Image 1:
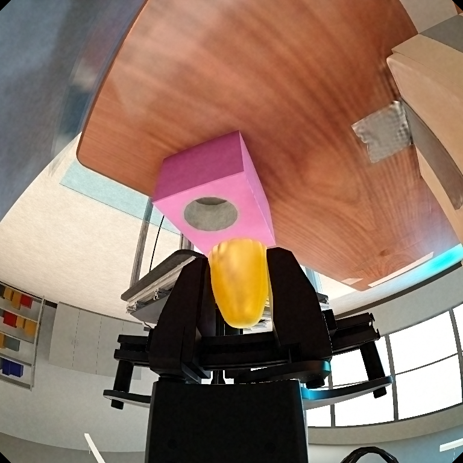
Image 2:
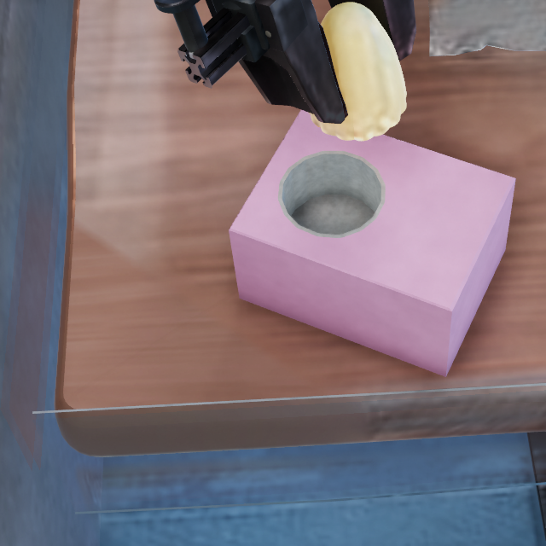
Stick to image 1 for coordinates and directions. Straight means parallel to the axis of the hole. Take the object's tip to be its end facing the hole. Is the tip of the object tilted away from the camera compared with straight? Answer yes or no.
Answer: yes

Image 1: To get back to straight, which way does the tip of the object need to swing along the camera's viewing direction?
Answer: Toward the camera

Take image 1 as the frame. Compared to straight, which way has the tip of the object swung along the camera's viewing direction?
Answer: Away from the camera

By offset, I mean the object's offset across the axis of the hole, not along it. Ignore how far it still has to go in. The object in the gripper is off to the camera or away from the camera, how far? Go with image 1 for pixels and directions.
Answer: To the camera, 3.3 mm.

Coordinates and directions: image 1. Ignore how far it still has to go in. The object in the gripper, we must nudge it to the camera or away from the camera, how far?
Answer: Away from the camera, 3.3 mm.

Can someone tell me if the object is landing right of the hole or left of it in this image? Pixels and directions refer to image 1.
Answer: It's landing right of it.

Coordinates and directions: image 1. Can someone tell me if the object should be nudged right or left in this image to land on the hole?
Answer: It should be nudged left.
